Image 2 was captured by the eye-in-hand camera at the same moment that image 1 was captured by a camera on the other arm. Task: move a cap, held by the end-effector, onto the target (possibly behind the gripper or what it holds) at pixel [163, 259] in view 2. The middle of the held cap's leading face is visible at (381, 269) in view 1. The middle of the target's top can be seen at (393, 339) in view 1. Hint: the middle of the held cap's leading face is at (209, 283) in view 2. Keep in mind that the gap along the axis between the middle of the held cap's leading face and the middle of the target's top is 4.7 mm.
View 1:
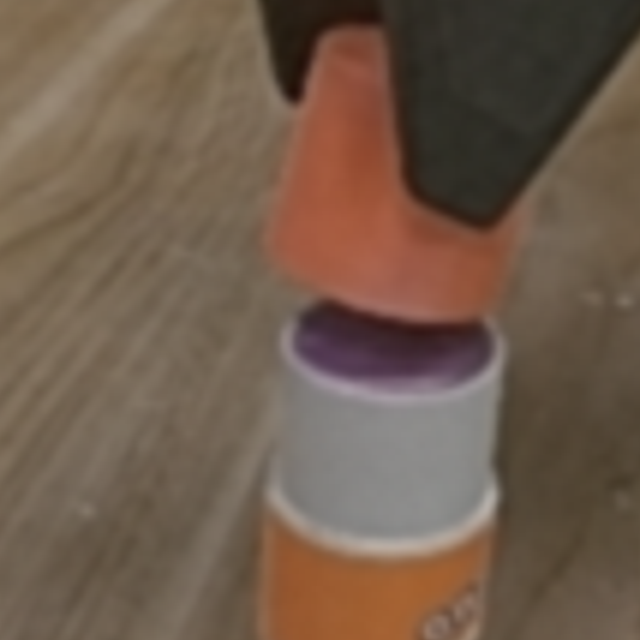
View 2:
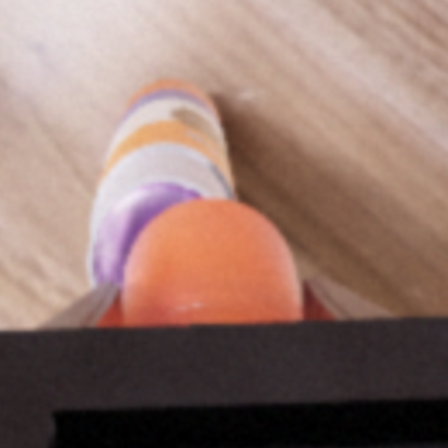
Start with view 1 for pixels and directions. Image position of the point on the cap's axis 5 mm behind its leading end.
(393, 228)
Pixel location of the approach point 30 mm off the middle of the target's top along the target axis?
(411, 82)
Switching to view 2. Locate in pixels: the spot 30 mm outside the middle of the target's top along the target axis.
(159, 336)
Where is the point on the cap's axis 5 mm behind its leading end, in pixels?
(210, 303)
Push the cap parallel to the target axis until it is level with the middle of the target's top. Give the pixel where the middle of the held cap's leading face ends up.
(209, 273)
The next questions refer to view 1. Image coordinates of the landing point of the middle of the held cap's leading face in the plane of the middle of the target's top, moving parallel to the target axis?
(379, 305)
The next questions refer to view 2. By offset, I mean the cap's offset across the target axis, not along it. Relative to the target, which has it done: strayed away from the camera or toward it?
away
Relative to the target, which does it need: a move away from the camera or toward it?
toward
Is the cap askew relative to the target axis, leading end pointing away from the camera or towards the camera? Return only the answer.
Towards
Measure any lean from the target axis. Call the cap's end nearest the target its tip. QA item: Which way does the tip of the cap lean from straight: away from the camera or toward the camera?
The tip leans 12.8° toward the camera.
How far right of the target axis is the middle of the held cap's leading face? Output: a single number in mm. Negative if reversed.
+7
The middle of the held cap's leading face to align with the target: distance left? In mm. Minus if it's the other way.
+7
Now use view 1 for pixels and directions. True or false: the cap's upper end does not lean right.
false
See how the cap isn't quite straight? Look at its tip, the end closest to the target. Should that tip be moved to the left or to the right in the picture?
Right
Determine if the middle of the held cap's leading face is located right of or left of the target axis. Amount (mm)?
2 mm left
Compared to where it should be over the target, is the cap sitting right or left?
left
